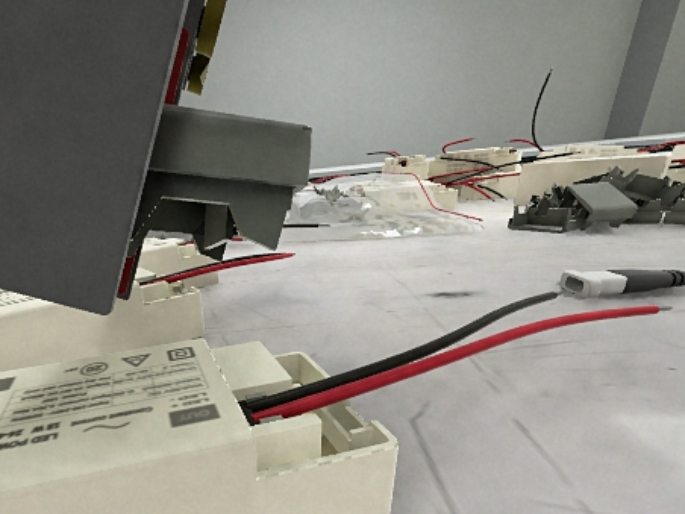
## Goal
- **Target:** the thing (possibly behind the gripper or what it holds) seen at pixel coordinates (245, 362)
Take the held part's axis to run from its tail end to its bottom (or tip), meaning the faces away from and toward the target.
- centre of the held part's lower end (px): (182, 257)
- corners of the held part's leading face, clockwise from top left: (115, 242), (277, 255), (221, 265), (121, 258)
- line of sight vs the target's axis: 64°
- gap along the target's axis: 23 mm
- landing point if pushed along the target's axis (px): (197, 372)
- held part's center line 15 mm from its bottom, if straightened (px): (171, 163)

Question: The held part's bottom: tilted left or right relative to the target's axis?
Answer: left

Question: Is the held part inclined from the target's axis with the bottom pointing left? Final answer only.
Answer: yes

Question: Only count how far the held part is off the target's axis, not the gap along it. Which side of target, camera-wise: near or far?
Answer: Near.

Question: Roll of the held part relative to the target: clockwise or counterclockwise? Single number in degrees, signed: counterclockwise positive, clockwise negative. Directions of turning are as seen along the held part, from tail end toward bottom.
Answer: -1

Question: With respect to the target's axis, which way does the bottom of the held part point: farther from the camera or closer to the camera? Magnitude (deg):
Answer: closer, 15°

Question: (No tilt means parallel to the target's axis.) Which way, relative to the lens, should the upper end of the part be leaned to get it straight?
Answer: Toward the lens

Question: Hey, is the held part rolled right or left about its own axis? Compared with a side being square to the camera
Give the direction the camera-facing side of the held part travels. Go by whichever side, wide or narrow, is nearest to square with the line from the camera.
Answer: right
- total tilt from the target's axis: 17°
